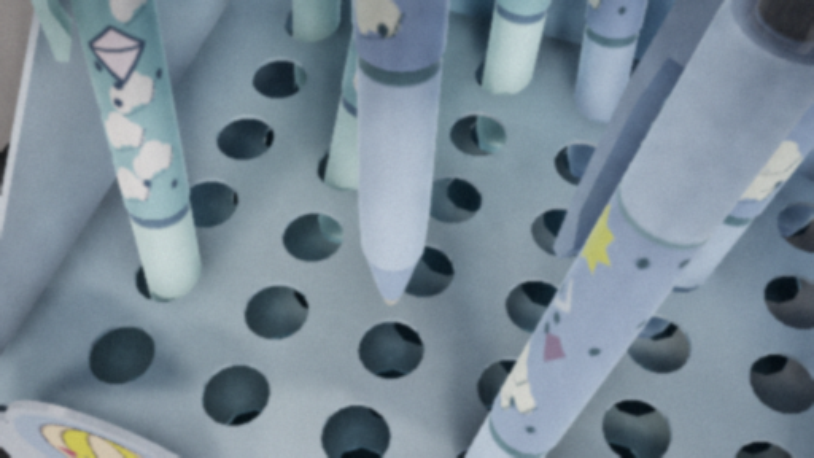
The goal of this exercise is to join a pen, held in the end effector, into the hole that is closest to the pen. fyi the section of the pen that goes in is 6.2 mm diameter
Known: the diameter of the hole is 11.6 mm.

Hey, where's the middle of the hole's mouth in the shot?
[391, 348]
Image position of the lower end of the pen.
[391, 299]
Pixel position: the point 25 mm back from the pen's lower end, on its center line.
[395, 196]
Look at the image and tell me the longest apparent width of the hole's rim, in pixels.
66
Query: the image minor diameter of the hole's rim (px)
59
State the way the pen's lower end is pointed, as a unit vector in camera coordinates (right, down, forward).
[-0.03, 0.64, 0.77]
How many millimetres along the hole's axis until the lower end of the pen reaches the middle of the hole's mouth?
17.9 mm
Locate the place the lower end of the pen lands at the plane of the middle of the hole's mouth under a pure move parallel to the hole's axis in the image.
[393, 348]
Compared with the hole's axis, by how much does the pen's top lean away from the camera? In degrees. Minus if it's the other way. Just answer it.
+6
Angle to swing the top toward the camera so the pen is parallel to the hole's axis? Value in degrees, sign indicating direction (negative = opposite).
+6
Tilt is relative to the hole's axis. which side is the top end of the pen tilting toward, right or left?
right
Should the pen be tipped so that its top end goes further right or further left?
left
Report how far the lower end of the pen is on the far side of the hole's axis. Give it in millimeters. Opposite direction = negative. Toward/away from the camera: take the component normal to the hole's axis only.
-0.1
